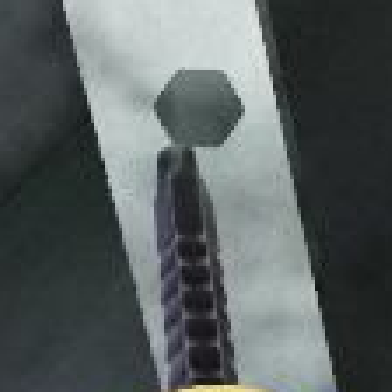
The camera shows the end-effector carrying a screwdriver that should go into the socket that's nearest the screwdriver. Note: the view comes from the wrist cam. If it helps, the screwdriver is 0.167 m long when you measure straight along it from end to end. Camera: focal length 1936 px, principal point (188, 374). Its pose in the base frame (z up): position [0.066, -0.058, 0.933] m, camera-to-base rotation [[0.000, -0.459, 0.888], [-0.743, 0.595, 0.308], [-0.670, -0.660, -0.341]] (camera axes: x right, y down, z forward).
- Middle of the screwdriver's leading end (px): (177, 147)
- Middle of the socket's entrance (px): (199, 108)
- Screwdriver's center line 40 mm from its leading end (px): (198, 333)
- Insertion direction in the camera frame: [0.00, -0.46, 0.89]
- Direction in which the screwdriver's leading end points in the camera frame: [-0.05, -0.52, 0.86]
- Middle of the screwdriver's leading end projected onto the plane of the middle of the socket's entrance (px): (177, 132)
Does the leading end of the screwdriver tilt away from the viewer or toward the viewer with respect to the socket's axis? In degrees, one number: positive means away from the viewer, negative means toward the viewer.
-4
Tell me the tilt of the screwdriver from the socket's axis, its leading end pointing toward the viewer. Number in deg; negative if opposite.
4
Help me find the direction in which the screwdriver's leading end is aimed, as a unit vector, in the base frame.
[1.00, 0.00, 0.08]
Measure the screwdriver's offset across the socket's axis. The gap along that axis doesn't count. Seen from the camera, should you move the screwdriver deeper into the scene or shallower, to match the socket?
Shallower
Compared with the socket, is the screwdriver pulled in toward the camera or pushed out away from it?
Pushed out
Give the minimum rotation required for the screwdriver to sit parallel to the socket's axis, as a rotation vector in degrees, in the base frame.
[0, 5, 0]
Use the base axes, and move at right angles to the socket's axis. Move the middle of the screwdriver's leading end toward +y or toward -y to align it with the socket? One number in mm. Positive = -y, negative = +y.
3.6
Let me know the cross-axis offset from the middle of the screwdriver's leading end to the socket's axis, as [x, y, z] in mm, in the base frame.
[0.0, -3.6, 0.5]
